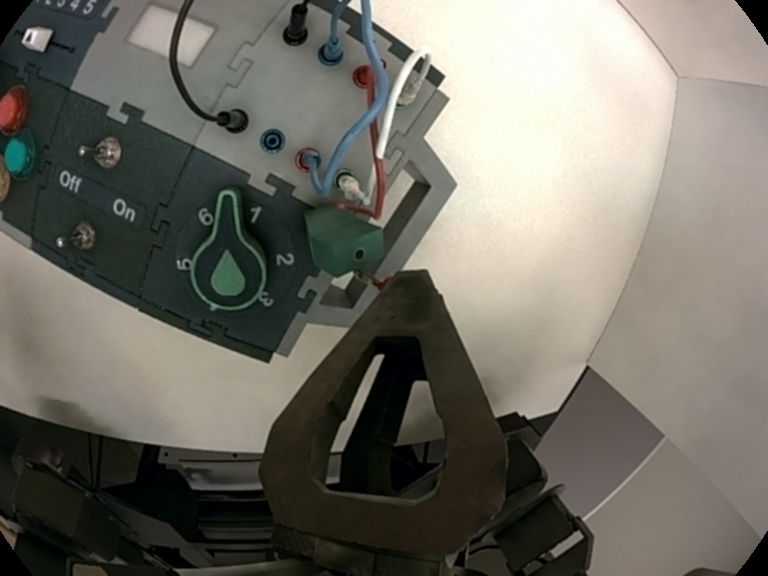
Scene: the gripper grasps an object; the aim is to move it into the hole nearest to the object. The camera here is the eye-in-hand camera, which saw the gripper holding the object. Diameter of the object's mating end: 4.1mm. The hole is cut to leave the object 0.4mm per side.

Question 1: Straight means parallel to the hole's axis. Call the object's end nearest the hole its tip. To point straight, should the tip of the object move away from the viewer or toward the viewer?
away
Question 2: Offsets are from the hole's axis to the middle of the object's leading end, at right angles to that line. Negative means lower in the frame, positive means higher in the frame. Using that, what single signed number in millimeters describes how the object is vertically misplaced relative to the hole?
-6.9 mm
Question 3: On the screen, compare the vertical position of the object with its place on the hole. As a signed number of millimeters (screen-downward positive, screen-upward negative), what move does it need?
-6.9 mm
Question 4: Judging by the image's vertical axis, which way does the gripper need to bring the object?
Up
